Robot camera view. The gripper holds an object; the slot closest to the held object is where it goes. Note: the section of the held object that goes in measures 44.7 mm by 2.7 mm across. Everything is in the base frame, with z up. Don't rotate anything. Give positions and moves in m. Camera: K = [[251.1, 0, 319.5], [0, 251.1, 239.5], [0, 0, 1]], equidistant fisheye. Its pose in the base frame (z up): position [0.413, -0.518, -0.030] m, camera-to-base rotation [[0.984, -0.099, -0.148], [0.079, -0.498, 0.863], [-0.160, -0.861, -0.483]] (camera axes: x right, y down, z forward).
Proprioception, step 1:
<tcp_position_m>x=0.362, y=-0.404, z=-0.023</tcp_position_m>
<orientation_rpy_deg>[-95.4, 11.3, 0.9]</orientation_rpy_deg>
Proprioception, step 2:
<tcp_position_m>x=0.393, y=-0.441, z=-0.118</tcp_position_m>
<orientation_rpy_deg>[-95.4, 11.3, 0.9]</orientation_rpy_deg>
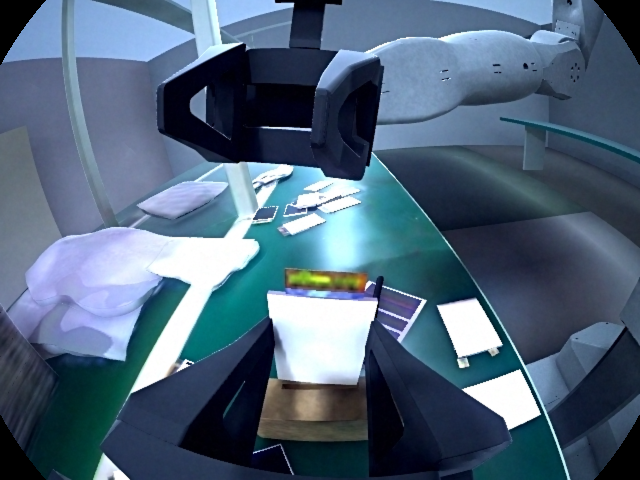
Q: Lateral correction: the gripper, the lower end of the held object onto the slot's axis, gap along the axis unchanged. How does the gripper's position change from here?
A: x=0.000, y=0.000, z=0.000

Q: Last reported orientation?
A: [-95.4, 11.3, 0.9]
